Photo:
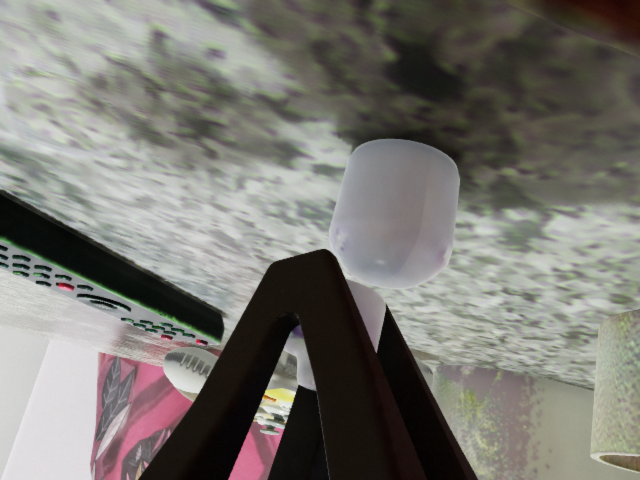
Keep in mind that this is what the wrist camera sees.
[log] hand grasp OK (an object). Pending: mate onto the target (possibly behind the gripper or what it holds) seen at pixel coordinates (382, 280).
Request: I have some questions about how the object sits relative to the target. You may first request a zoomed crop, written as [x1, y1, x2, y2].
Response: [160, 140, 470, 450]
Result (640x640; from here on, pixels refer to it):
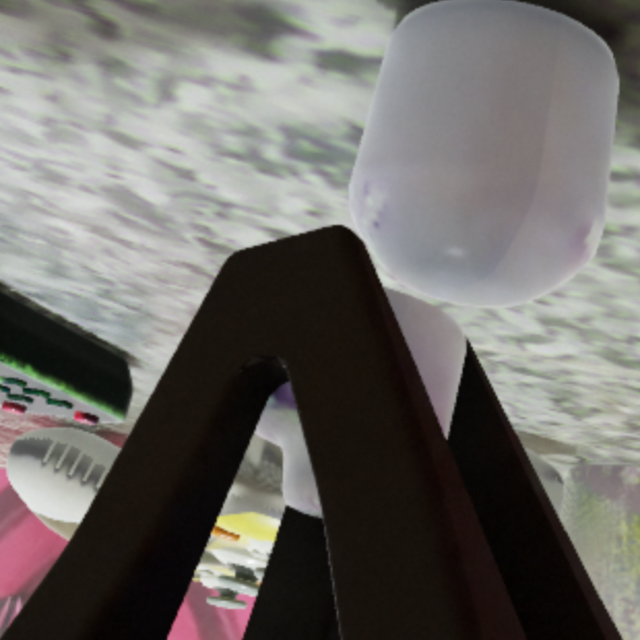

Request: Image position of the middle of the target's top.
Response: [460, 289]

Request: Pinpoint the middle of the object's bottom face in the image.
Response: [361, 316]

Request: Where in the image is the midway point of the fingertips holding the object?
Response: [351, 289]

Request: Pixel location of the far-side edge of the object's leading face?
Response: [358, 350]

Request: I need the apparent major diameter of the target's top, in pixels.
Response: 150

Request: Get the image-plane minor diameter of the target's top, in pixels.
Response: 43

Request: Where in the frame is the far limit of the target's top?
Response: [454, 309]

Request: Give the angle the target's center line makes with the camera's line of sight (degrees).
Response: 73

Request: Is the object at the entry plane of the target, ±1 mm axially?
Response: no

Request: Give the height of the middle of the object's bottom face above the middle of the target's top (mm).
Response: 7.9

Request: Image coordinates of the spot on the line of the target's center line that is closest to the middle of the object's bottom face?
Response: [447, 356]

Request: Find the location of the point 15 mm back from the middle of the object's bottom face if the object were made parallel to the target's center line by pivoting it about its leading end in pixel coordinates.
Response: [332, 456]

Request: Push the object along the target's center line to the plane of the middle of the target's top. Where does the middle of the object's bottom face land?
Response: [376, 247]

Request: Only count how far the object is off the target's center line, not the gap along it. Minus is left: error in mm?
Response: -10.0 mm

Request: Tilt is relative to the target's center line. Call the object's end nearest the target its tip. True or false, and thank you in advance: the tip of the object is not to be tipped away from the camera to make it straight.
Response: True

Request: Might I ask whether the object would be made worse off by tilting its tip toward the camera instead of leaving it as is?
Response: No

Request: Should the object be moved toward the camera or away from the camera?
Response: away from the camera

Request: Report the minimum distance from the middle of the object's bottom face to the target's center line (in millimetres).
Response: 13.7
